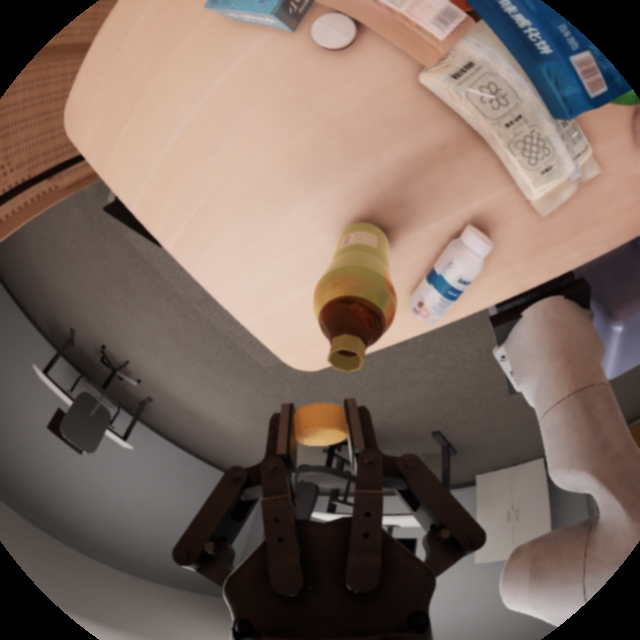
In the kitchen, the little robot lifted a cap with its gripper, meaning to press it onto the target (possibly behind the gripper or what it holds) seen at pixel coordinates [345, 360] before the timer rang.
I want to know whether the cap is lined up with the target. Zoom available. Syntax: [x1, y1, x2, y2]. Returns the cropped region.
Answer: [280, 320, 430, 470]
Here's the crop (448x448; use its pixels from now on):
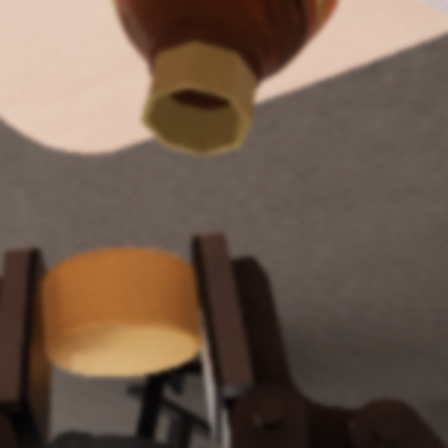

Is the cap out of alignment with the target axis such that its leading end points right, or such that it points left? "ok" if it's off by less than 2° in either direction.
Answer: left

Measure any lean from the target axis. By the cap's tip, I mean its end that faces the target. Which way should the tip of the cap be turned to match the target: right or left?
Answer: Right

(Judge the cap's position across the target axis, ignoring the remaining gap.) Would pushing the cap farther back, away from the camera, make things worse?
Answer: Yes

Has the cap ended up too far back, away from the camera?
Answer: Yes

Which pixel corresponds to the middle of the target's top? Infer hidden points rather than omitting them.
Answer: (196, 121)

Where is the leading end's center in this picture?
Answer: (118, 279)

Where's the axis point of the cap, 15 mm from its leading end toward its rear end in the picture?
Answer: (123, 348)

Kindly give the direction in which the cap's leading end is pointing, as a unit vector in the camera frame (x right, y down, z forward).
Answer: [-0.06, -0.70, 0.71]

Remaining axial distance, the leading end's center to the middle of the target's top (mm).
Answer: 40.1 mm

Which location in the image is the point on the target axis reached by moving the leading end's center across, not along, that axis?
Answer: (166, 277)

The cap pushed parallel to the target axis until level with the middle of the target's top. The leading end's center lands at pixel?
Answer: (153, 128)

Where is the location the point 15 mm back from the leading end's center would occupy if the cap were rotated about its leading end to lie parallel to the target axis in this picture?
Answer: (102, 345)

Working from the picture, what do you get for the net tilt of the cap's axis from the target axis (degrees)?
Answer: 15°

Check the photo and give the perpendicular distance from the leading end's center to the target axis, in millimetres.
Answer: 10.6 mm
